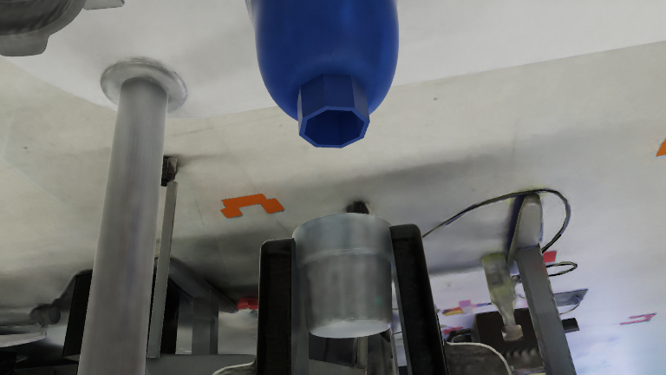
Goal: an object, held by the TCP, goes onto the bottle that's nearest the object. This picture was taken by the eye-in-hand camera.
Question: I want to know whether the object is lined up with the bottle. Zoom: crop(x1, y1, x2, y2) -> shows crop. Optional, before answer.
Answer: crop(190, 10, 550, 370)
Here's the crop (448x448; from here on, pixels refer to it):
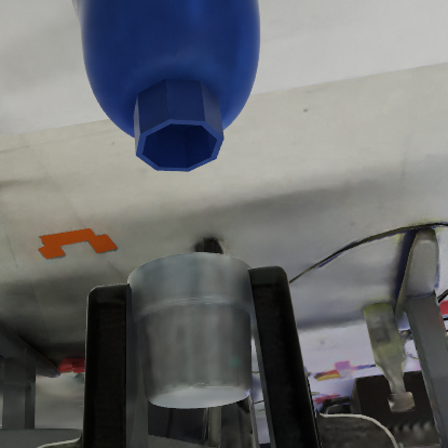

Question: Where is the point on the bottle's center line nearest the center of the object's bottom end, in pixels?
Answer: (190, 273)

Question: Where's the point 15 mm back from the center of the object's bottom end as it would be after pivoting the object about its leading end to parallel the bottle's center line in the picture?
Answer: (196, 350)

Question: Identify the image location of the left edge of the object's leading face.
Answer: (127, 282)

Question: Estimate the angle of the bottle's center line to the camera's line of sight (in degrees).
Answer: 53

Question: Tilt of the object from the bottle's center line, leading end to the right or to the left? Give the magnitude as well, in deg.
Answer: 0°

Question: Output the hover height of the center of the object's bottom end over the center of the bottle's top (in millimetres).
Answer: 30.4

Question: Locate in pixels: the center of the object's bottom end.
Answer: (190, 277)

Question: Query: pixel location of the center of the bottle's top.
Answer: (179, 147)

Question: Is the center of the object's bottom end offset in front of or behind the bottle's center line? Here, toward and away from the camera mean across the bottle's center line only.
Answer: behind

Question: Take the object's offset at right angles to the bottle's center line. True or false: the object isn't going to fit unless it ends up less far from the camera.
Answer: True

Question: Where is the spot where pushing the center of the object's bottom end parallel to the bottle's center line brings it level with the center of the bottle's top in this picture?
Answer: (179, 151)

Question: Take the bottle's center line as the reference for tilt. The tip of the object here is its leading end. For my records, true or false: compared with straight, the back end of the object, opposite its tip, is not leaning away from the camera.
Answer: False

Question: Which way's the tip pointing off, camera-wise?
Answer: Toward the camera.

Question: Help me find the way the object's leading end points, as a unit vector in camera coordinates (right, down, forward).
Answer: [-0.07, -0.89, 0.45]
